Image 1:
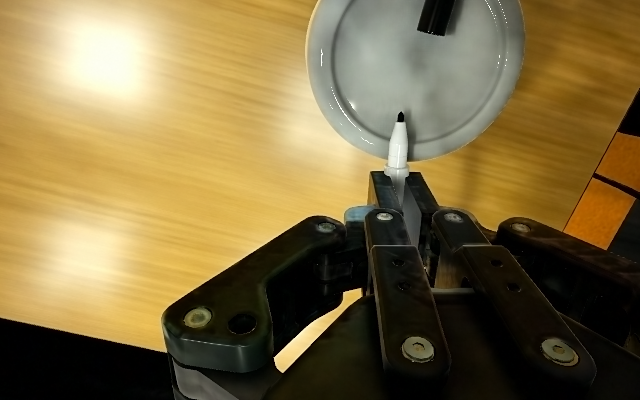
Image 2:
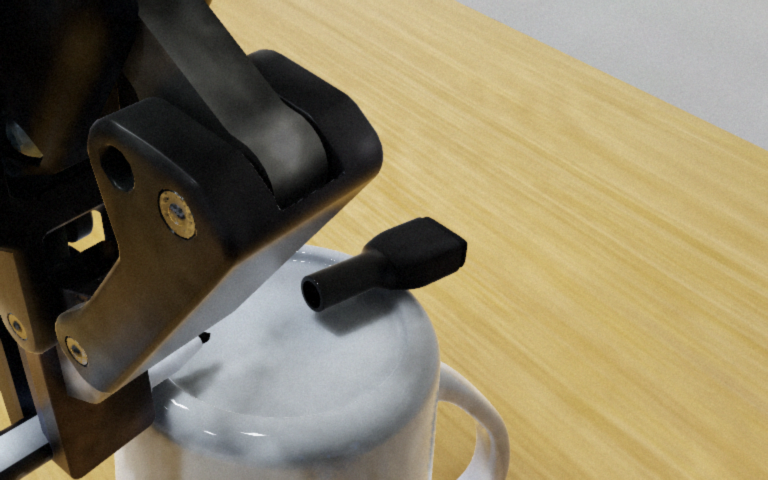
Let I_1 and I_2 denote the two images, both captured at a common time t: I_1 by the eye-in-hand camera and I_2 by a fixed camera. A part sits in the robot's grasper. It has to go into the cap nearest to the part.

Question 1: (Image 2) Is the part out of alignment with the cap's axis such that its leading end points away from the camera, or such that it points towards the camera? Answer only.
away
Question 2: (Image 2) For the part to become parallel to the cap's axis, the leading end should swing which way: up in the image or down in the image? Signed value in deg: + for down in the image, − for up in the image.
7
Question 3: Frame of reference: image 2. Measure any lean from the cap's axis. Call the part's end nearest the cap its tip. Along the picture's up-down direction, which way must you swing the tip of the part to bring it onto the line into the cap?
Downward
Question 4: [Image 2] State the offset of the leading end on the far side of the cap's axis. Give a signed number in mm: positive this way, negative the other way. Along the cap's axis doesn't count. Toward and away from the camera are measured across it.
2.2
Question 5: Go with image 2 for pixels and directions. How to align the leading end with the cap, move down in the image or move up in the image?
down
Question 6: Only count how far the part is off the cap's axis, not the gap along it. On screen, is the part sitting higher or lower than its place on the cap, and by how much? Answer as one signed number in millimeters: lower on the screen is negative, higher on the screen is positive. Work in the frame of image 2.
+0.9 mm
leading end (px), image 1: (401, 110)
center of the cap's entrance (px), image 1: (430, 33)
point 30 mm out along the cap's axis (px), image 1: (405, 118)
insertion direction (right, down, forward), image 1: [0.21, -0.90, -0.37]
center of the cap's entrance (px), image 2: (311, 294)
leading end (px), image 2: (210, 333)
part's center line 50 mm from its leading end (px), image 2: (18, 449)
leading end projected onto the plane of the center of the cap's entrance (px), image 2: (306, 293)
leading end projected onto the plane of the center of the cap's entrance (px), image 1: (423, 32)
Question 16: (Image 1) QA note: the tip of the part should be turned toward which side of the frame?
Right
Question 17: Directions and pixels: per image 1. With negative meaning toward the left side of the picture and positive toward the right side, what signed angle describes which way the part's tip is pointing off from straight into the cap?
-11°
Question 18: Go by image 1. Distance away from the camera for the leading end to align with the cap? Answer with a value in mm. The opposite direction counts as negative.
-0.4
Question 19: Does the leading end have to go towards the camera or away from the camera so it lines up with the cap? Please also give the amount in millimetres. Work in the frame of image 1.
towards, 0.4 mm
